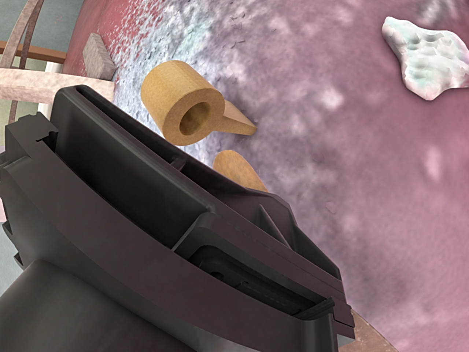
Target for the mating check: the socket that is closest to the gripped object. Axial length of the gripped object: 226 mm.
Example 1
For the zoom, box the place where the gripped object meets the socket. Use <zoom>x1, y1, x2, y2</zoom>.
<zoom>150, 60, 300, 210</zoom>
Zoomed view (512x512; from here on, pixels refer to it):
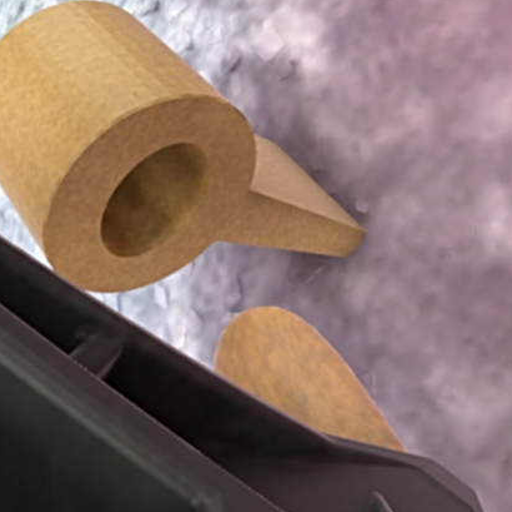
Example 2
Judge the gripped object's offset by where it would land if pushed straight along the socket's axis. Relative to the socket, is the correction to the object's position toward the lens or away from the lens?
Toward the lens
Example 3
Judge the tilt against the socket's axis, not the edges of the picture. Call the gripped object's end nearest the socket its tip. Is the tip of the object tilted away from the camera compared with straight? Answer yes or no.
yes
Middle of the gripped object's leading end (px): (240, 322)
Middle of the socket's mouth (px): (156, 202)
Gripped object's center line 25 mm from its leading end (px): (290, 405)
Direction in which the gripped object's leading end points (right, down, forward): [-0.44, -0.72, 0.54]
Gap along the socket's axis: 28 mm
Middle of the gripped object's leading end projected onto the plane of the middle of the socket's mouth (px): (175, 243)
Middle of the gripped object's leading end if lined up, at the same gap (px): (225, 284)
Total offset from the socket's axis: 16 mm
